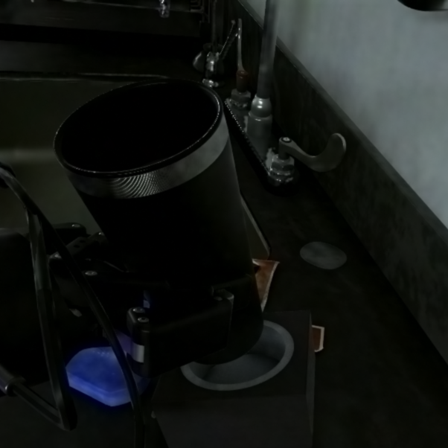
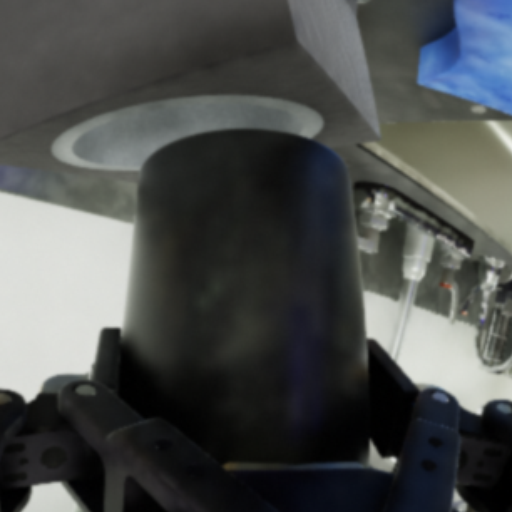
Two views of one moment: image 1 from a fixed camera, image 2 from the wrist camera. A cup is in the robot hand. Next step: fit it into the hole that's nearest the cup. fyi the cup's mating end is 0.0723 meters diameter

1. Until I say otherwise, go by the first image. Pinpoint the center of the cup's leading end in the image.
(220, 330)

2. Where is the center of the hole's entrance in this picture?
(236, 351)

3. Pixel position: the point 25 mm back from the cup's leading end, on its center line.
(211, 308)

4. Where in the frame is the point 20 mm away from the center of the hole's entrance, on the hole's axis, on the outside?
(231, 330)

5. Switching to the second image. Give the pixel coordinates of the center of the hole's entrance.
(188, 140)

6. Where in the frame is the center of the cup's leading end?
(244, 174)

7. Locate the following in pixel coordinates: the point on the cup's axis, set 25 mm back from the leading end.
(245, 246)

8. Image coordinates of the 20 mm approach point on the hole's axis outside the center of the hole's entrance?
(195, 201)

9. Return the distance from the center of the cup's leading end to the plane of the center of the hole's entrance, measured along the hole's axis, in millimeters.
11.8

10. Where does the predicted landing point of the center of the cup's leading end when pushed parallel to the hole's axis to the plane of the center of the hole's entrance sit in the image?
(239, 139)

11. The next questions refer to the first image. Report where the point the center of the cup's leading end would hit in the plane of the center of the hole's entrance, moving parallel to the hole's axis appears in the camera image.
(223, 342)

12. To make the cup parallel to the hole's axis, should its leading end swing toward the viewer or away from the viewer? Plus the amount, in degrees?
14° toward

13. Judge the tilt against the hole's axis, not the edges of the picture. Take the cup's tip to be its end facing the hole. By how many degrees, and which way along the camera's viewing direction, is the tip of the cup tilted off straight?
14° away from the camera

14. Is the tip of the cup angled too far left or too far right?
Too far right

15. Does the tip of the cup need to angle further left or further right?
Further left

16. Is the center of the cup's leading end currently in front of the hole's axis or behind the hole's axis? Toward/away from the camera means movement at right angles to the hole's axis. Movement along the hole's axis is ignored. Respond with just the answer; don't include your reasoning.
behind

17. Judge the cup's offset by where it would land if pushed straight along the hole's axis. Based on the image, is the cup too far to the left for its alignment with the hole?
Yes

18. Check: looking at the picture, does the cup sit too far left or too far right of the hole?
Too far left
